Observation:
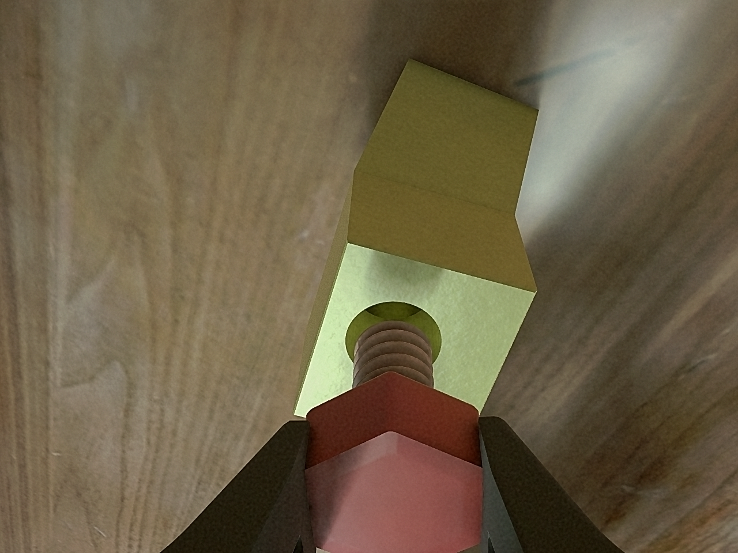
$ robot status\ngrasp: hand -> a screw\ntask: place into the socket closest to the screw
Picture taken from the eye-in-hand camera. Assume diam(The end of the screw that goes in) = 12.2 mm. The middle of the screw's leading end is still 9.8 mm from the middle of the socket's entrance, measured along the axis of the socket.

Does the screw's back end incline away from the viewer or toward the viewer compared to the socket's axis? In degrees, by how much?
Away, 1°
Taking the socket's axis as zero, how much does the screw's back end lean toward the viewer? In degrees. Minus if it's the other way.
-1
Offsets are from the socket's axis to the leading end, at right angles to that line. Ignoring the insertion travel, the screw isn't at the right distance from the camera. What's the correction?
Move it farther from the camera.
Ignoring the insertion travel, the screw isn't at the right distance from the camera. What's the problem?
It's too close to the camera.
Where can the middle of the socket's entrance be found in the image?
(393, 342)
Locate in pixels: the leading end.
(392, 348)
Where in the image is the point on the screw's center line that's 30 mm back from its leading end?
(393, 489)
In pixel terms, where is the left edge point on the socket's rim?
(345, 342)
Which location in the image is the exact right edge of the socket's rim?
(441, 342)
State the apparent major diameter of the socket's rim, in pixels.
96 px
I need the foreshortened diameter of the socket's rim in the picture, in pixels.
79 px
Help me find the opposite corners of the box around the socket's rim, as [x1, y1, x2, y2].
[345, 301, 441, 380]
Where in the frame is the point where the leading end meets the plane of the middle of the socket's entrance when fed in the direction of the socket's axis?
(392, 315)
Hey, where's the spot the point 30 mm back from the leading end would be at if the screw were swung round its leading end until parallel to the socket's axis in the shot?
(393, 485)
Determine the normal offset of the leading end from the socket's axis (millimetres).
5.5 mm
